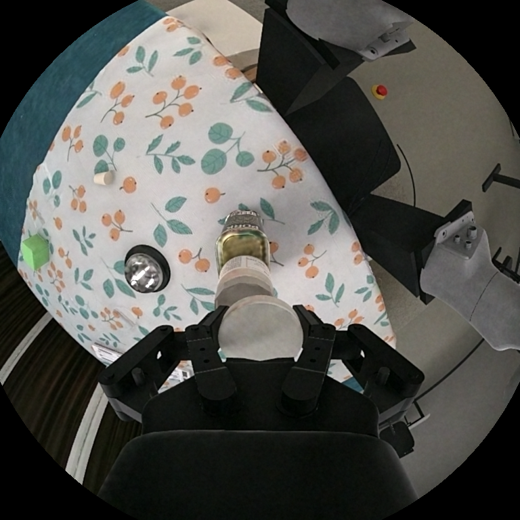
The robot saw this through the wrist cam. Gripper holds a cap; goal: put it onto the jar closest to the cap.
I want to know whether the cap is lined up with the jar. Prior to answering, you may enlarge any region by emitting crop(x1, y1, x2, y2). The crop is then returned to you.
crop(190, 250, 350, 410)
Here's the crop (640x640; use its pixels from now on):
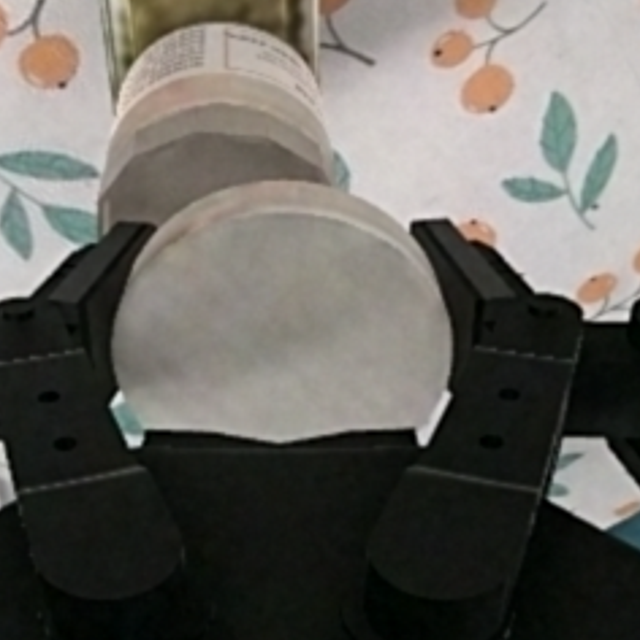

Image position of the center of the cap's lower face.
(282, 327)

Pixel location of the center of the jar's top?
(220, 238)

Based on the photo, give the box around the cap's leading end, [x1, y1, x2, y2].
[125, 179, 441, 448]

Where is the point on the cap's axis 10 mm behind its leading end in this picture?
(281, 358)

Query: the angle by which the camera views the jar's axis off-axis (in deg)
39°

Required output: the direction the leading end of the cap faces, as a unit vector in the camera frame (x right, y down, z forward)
[0.01, -0.17, 0.99]

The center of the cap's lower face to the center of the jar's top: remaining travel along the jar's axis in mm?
21.7 mm

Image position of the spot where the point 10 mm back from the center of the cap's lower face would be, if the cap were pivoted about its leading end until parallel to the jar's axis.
(286, 370)

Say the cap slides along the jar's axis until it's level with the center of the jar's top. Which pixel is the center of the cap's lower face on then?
(274, 248)

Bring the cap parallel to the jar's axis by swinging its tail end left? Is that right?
No

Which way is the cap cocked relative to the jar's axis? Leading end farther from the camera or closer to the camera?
Farther

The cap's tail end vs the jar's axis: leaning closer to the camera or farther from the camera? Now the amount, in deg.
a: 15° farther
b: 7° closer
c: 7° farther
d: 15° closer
d

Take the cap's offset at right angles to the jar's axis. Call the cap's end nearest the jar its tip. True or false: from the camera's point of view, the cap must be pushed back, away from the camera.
False

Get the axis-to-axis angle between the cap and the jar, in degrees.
16°
